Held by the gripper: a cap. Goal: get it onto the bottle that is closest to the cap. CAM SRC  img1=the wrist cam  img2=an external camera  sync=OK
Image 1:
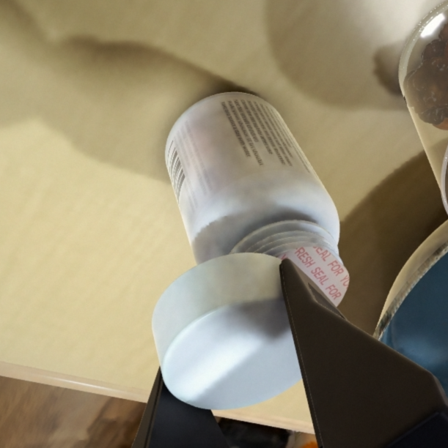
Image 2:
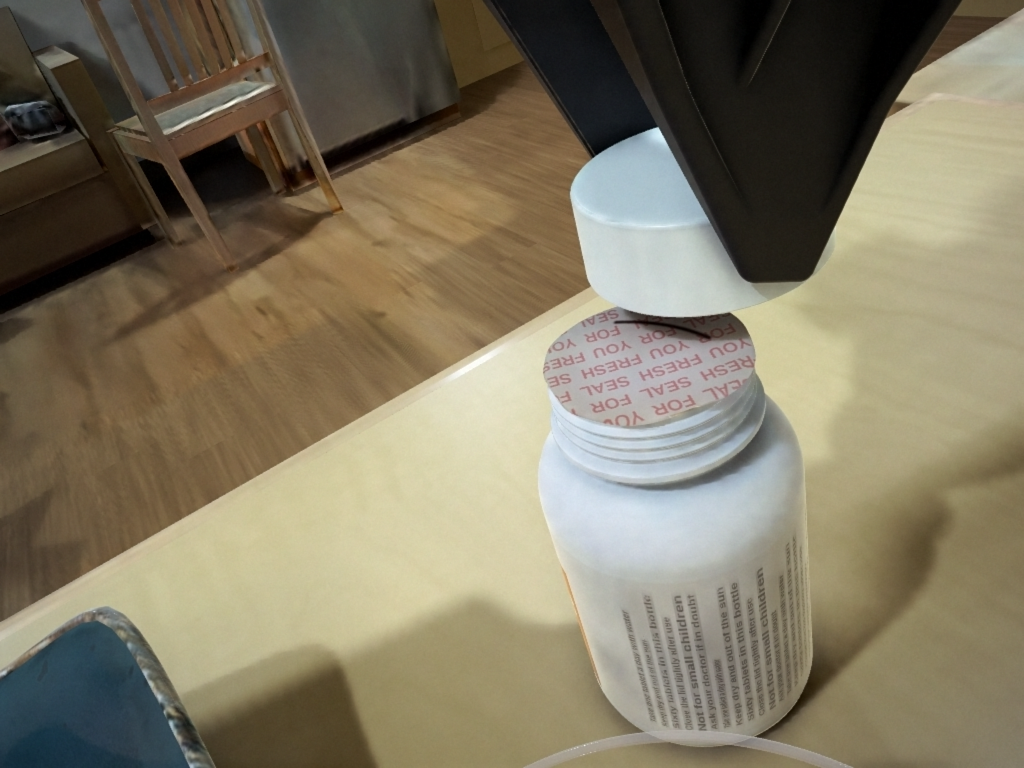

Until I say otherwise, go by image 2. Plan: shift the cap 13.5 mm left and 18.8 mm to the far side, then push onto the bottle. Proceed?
Not yet. That move goes the wrong way. Shift the cap 13.5 mm left and 18.8 mm to the near side. Then push it straight on.
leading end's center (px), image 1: (230, 311)
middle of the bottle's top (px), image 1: (294, 295)
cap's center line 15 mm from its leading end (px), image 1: (244, 353)
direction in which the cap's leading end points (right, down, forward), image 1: [-0.25, -0.61, 0.76]
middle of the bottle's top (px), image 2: (643, 355)
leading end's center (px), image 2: (705, 250)
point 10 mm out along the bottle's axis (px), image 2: (634, 307)
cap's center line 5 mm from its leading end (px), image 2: (702, 225)
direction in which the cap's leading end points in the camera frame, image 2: [0.25, 0.78, 0.57]
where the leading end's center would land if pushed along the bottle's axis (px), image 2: (710, 287)
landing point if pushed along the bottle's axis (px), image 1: (223, 291)

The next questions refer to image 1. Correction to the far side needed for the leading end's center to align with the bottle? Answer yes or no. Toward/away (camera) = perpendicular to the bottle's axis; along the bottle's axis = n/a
yes

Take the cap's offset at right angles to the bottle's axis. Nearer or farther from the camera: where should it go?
farther
